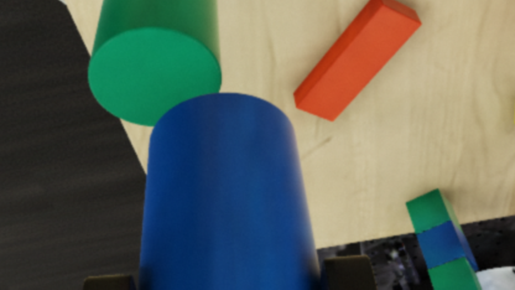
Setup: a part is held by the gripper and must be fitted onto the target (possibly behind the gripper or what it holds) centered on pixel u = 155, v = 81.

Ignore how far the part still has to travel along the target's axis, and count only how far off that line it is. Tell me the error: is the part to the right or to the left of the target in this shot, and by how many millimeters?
To the right, 14.2 millimeters
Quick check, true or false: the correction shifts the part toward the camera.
True
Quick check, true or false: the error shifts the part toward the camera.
False
